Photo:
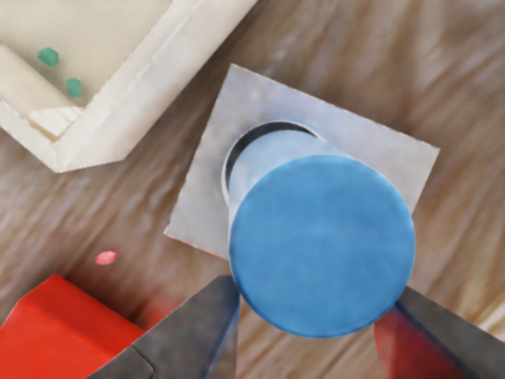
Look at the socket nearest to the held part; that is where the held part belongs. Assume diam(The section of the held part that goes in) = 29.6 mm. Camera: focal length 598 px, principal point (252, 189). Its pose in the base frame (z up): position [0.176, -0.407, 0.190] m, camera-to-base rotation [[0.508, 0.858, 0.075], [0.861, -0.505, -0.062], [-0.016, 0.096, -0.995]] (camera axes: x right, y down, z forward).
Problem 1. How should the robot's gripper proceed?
Swing the held part's tail end 3 degrees left and 4 degrees up in the image, pivoting on its leading end. Shift the held part 1.6 mm left and 1.8 mm up in the image. Then push it straight in.

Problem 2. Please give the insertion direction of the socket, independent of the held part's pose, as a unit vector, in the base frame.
[0.00, 0.00, -1.00]

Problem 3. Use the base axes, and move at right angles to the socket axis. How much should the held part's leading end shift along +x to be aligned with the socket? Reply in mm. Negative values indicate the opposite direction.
-2.4

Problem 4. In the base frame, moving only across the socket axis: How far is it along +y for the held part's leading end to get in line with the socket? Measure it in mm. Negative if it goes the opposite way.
-0.4

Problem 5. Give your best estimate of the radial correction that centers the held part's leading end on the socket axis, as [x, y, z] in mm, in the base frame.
[-2.4, -0.4, 0.0]
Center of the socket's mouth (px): (280, 180)
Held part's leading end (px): (287, 188)
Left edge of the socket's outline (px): (221, 180)
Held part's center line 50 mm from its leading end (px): (315, 233)
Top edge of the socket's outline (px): (280, 120)
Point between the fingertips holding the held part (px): (297, 306)
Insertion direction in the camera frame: [0.02, -0.10, 1.00]
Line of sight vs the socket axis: 5 degrees
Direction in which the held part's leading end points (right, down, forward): [-0.04, -0.16, 0.99]

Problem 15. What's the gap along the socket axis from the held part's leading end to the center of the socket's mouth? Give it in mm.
Can't tell exactly when looking along the axis: about 0 to 5 mm. A side view would settle it.
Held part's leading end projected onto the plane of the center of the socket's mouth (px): (286, 187)
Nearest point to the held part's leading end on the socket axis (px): (280, 181)
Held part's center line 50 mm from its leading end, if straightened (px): (299, 215)
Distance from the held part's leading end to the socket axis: 2.4 mm
